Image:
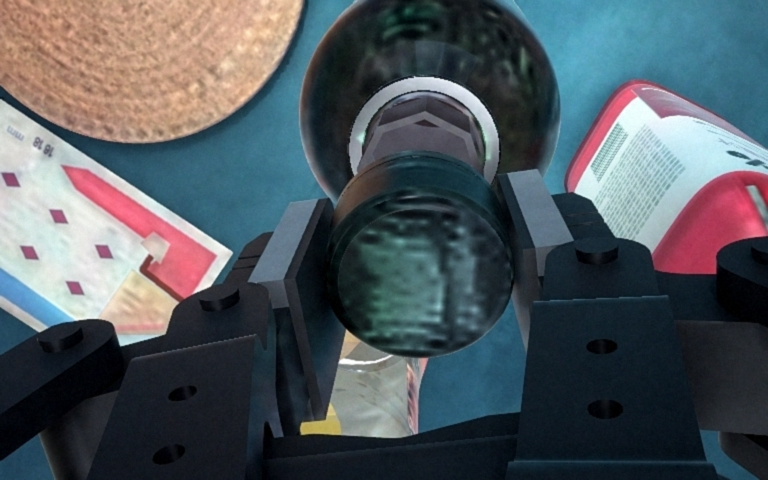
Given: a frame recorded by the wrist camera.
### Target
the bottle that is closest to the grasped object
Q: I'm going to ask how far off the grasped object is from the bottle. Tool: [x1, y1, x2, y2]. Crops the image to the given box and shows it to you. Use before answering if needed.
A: [280, 50, 650, 420]
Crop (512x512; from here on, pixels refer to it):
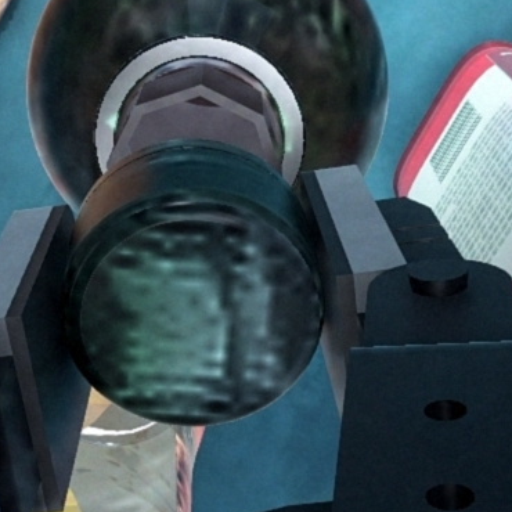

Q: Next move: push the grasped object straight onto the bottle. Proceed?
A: No. Swing the grasped object's rear end 3.3° left and 4.1° towards the camera, pivoting on its leading end. Move the grasped object 4.6 mm towards the camera. Then slide it straight on.
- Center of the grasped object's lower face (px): (190,250)
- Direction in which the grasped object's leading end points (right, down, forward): [0.03, -0.43, 0.90]
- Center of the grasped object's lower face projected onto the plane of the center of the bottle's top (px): (196,205)
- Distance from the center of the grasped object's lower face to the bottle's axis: 4.7 mm
